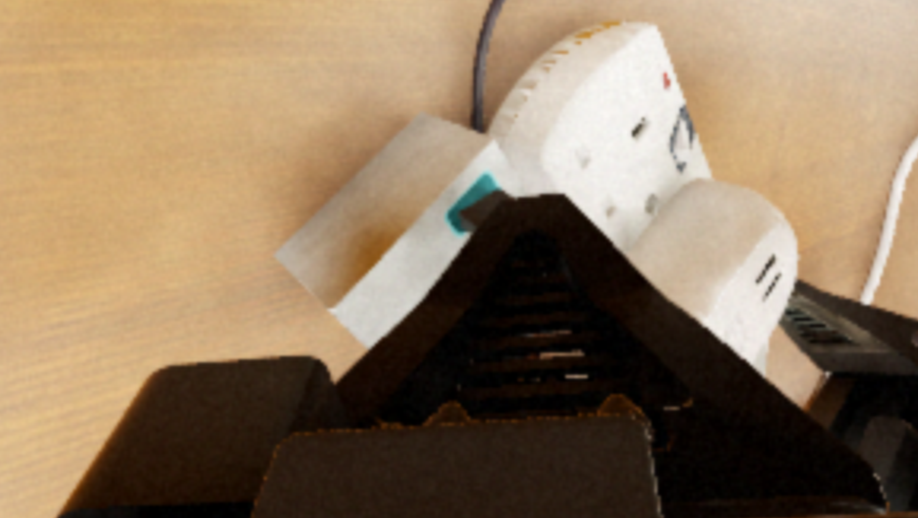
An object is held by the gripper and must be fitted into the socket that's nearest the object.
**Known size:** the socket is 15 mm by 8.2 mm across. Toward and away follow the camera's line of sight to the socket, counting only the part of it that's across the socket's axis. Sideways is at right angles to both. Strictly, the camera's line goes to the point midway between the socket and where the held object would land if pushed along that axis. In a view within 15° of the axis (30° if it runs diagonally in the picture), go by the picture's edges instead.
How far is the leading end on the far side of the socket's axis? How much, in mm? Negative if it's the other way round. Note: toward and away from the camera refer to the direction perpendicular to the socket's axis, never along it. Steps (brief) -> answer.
Leading end at (480, 207), socket at (473, 203)
Gap along the axis ≈ 4.9 mm
Pushed straight in, it lands at (467, 200)
Its miss has a component of 6.7 px to the near side
Scale that way ≈ 3.07 px/mm
Offset = 6.7 / 3.07 = 2.2 mm
Final answer: -2.2
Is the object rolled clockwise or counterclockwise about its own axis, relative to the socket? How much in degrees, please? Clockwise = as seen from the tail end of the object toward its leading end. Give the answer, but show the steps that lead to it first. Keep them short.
Across its leading end, its midline runs from (459, 220) to (500, 194)
Matched to the socket, that would run from (462, 225) to (498, 189)
So it's rolled about 16° clockwise
Final answer: clockwise, 16°
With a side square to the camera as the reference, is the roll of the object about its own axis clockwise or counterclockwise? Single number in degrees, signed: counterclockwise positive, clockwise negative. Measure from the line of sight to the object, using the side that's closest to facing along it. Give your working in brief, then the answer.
Across its leading end, its midline runs from (459, 220) to (500, 194)
Square to the camera, that would run from (465, 229) to (495, 185)
So it's rolled about 32° clockwise
Final answer: -32
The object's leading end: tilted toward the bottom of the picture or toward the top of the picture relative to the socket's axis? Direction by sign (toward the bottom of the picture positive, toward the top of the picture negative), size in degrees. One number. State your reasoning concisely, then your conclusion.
Leading end at (480, 207)
10 mm back along its center line: (507, 225)
If it were straight, that would be at (509, 221)
The difference has a component of 4.4 px toward the bottom of the picture
At about 4.63 px/mm, that's 4.4 / 4.63 = 1.0 mm
Its tail end leans asin(1.0 / 10) = 6° that way, so its leading end points toward the top of the picture
Final answer: -6
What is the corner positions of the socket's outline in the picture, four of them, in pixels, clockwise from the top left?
(486, 169), (500, 192), (460, 237), (444, 215)
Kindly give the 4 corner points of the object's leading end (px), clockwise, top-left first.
(457, 212), (499, 187), (502, 202), (461, 228)
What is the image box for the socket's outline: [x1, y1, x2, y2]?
[444, 169, 500, 237]
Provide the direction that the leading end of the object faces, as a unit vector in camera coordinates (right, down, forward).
[-0.58, -0.27, 0.77]
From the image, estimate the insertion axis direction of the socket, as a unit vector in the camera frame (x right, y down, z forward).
[-0.62, -0.19, 0.76]
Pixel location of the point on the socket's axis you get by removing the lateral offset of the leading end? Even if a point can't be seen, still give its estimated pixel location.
(486, 210)
